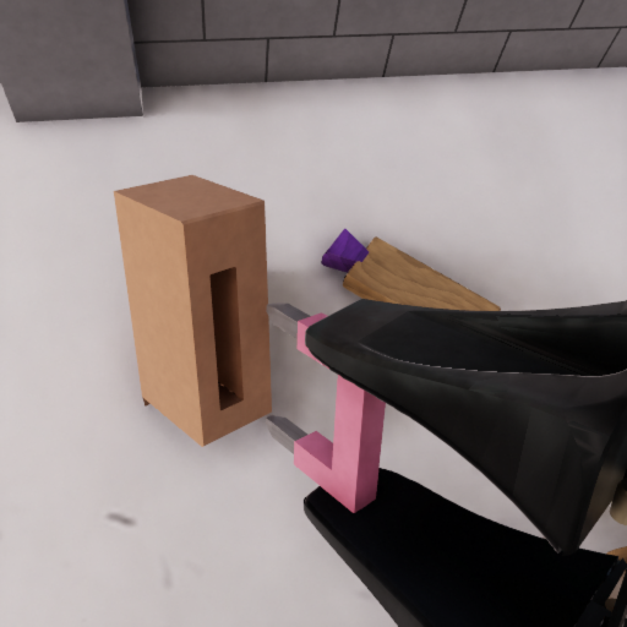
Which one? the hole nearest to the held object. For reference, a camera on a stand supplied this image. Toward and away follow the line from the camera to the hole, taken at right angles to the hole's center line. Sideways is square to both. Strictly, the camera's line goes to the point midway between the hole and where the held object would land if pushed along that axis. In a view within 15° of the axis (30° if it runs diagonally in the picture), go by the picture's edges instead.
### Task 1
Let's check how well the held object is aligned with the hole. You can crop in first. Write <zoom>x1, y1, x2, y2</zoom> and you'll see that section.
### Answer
<zoom>100, 190, 420, 510</zoom>
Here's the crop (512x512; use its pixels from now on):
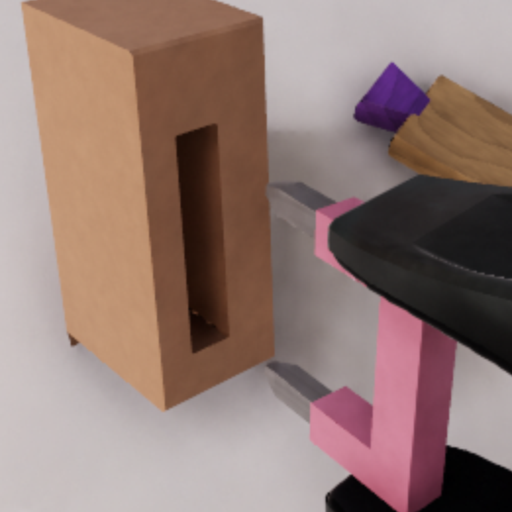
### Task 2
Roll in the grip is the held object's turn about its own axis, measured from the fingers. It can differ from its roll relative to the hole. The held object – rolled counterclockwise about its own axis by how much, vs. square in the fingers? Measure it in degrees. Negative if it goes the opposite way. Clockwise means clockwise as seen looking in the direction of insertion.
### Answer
-3
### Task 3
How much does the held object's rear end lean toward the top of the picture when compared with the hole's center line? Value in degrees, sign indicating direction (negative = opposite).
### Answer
-2
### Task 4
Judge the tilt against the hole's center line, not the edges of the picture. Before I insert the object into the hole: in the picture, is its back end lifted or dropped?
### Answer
Dropped
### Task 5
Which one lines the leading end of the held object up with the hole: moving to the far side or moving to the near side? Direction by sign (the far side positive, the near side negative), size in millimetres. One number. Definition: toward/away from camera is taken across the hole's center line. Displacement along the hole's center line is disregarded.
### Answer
-2.3
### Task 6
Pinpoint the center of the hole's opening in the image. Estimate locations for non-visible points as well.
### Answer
(204, 243)
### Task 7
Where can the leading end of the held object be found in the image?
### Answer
(269, 281)
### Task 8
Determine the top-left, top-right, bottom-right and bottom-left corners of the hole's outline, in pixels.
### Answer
(175, 135), (217, 122), (229, 336), (191, 354)
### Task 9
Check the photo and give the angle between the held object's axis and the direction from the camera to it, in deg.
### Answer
47
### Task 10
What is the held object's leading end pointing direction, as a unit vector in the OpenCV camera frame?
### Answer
[-0.65, -0.36, 0.67]
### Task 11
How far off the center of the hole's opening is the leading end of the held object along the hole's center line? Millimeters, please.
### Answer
16.6 mm
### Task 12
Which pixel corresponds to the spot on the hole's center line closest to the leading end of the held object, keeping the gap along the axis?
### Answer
(261, 278)
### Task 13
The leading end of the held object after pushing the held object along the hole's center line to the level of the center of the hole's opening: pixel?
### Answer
(212, 246)
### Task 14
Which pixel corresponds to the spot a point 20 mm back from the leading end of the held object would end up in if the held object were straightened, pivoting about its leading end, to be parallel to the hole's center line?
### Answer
(348, 330)
